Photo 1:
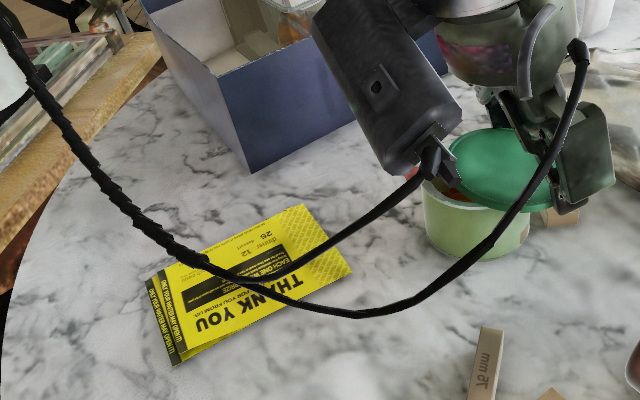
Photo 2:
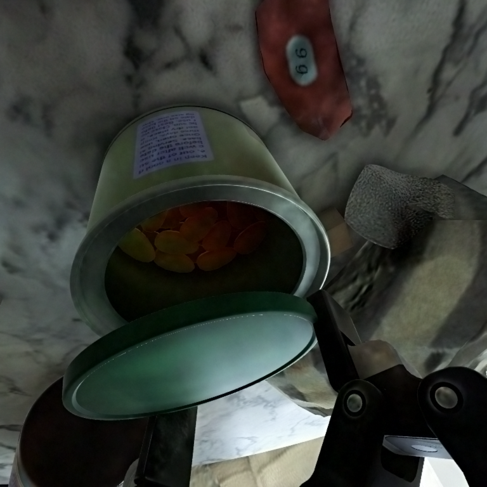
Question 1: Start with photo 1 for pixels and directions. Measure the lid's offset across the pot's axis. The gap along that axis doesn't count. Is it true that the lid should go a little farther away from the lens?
Yes

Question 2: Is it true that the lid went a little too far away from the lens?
No

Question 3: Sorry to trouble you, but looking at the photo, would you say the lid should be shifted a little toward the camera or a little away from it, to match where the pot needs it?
away

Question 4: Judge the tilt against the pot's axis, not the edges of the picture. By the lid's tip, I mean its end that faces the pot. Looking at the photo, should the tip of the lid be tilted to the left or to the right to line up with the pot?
To the right.

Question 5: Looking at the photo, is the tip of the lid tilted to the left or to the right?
To the left.

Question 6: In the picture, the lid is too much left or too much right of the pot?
Too much right

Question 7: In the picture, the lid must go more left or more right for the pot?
More left
